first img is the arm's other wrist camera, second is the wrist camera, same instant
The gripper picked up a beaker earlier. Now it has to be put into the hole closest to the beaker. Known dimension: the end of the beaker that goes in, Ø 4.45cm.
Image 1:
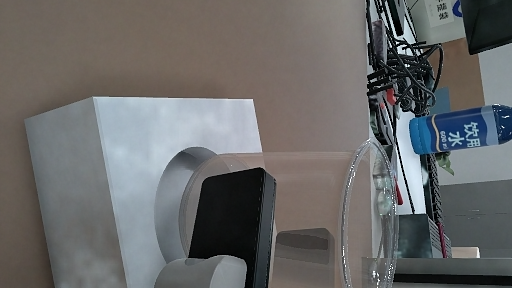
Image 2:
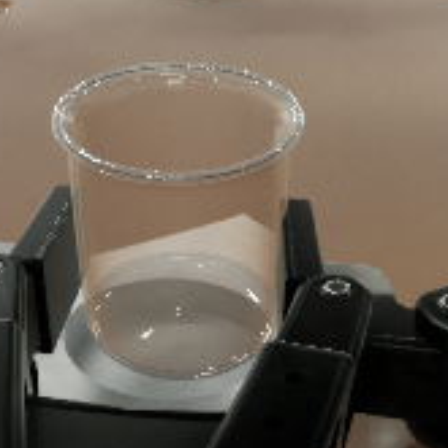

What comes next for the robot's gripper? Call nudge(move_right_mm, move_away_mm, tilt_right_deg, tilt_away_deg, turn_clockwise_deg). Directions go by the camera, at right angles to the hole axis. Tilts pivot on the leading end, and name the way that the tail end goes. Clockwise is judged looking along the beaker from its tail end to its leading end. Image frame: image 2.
nudge(-3.2, -0.5, 1, 8, 0)
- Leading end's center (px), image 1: (216, 214)
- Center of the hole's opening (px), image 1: (204, 213)
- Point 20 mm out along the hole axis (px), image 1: (250, 209)
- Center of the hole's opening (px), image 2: (168, 332)
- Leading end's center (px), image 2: (182, 321)
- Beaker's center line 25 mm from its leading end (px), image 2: (180, 242)
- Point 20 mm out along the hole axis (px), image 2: (166, 265)
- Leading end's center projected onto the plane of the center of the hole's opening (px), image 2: (182, 331)
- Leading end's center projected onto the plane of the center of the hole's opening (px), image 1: (209, 214)
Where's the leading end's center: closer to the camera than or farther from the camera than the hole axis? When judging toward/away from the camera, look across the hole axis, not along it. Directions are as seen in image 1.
Farther
